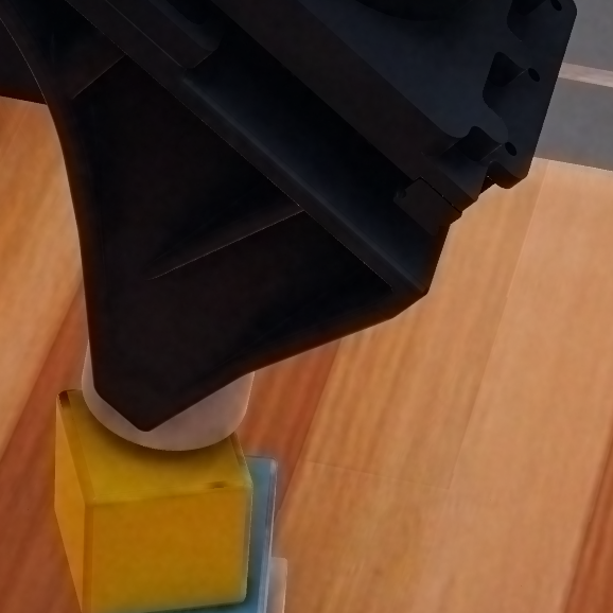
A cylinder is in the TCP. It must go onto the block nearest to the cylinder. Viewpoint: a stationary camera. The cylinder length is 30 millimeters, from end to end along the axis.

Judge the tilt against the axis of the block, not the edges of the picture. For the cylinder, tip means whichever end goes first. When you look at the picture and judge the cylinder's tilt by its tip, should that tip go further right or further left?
The tip should go further right.
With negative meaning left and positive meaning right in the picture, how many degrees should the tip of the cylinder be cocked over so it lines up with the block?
6°
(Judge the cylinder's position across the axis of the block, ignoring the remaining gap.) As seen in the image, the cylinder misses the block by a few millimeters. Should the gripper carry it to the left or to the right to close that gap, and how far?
To the left, 1.4 mm
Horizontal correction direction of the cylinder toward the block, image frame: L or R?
L
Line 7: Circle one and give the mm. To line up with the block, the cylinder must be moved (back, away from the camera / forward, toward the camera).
Forward, toward the camera, 5.7 mm
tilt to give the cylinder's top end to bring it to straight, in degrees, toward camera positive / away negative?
-2°
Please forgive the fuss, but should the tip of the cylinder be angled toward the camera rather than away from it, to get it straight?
Yes
